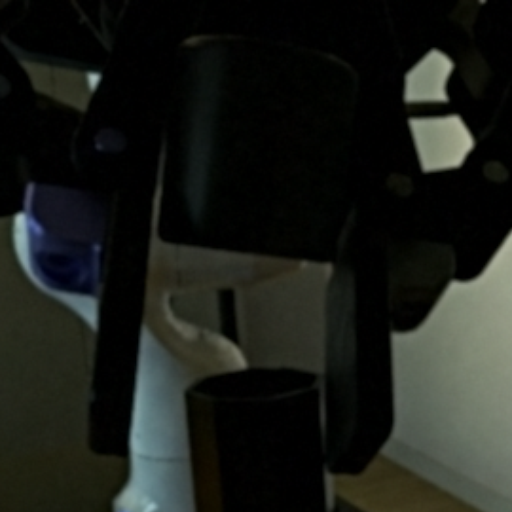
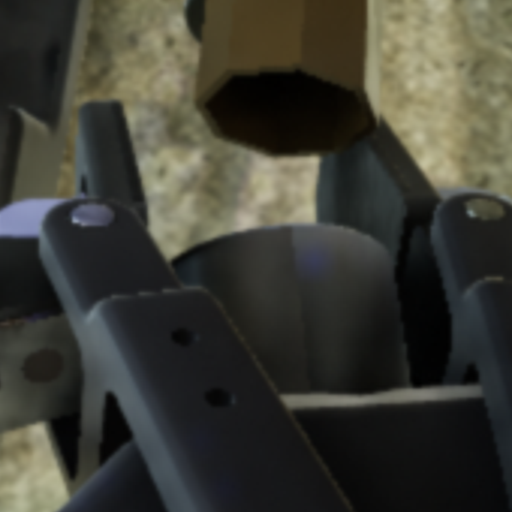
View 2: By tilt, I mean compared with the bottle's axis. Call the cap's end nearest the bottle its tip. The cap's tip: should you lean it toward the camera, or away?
toward
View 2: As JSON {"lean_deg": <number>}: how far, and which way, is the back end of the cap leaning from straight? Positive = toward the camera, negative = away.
{"lean_deg": 2}
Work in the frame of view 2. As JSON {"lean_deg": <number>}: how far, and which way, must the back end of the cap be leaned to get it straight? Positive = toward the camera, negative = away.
{"lean_deg": -2}
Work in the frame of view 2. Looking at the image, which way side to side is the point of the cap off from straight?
Left
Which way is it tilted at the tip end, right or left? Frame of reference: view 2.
left
